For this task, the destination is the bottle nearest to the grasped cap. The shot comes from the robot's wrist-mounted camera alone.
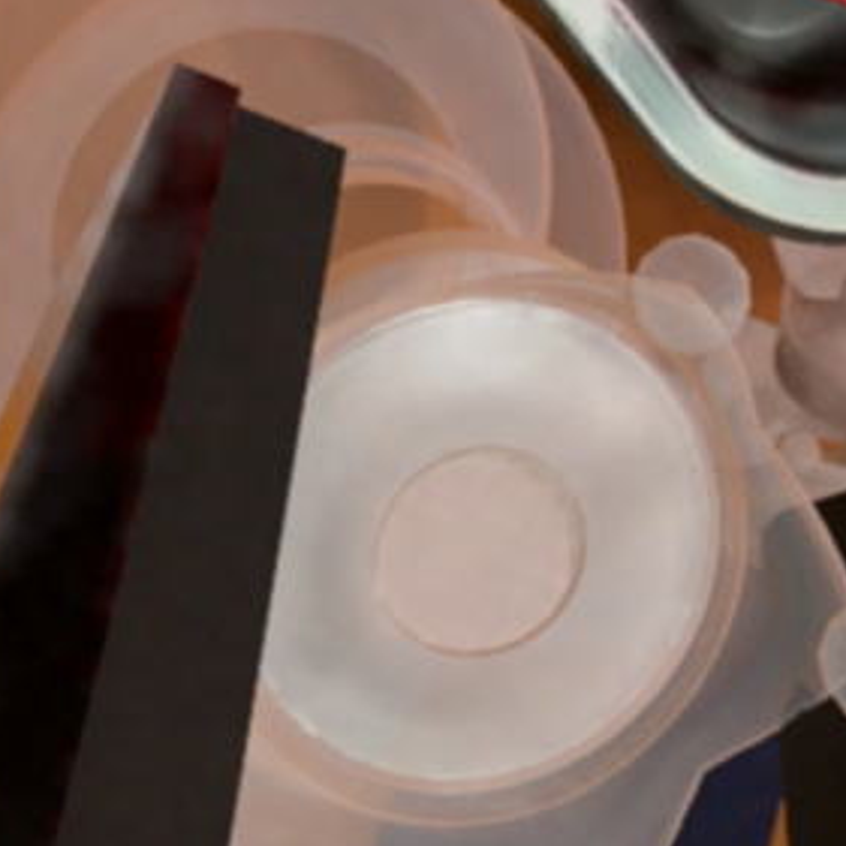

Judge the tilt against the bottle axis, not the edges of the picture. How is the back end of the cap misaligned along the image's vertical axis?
Tilted down
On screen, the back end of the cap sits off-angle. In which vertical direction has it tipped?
Down
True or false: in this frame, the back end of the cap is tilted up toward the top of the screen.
False
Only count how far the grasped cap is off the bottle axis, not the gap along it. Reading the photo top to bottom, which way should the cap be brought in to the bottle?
Toward the top
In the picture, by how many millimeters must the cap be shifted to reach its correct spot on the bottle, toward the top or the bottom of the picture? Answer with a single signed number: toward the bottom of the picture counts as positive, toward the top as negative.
-2 mm
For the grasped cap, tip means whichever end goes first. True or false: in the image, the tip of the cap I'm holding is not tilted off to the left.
True
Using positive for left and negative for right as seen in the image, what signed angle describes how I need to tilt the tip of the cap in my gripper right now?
5°
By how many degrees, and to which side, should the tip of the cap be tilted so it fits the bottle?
5° to the left
